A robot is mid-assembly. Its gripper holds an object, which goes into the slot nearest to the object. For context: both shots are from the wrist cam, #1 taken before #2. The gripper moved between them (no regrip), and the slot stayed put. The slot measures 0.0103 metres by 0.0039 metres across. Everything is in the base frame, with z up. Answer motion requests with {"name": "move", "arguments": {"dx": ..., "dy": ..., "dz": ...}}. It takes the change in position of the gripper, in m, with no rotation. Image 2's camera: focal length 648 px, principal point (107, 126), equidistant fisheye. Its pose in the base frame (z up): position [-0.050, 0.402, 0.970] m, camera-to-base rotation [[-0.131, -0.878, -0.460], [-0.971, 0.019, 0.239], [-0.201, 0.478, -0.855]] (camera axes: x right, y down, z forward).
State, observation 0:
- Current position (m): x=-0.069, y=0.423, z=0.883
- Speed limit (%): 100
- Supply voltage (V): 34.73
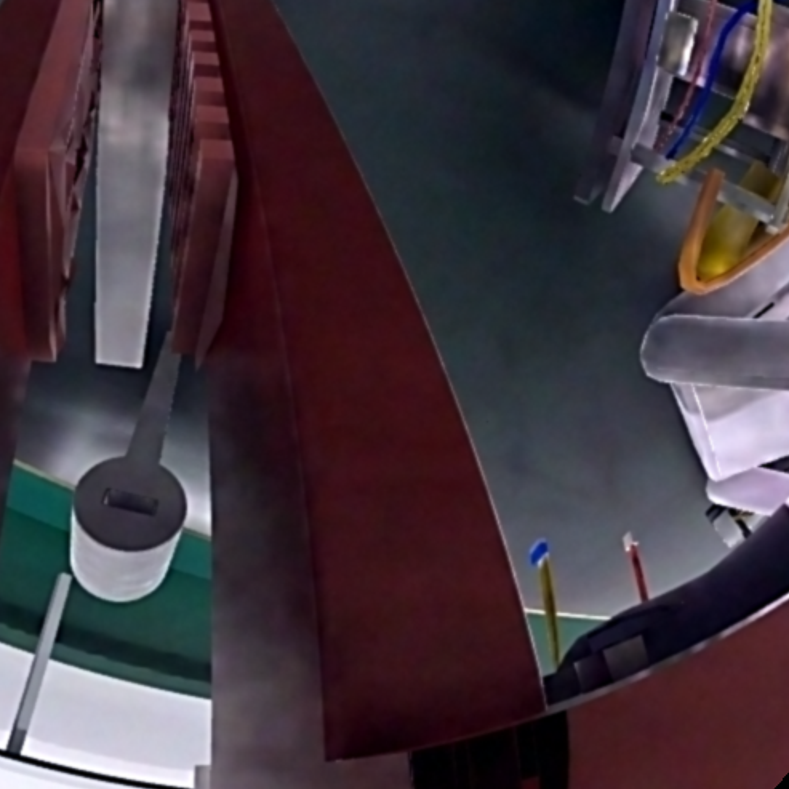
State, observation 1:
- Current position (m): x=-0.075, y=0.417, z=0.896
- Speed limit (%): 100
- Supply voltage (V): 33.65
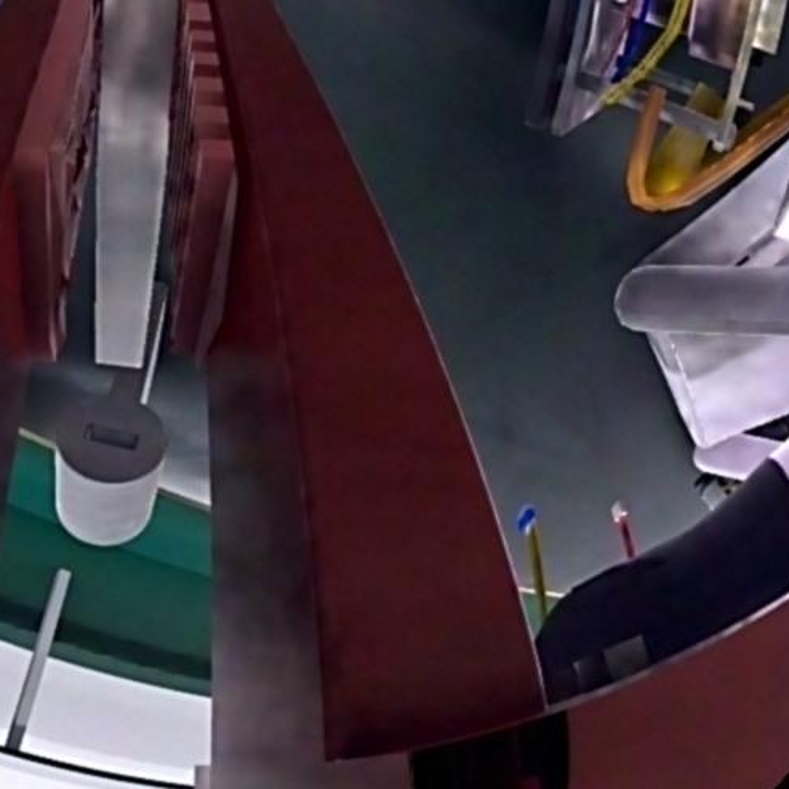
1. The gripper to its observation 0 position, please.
{"name": "move", "arguments": {"dx": 0.006, "dy": 0.006, "dz": -0.013}}

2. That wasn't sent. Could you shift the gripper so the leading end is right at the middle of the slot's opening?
{"name": "move", "arguments": {"dx": -0.028, "dy": 0.005, "dz": -0.002}}

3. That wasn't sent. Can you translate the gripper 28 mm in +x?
{"name": "move", "arguments": {"dx": 0.028, "dy": 0.000, "dz": 0.000}}
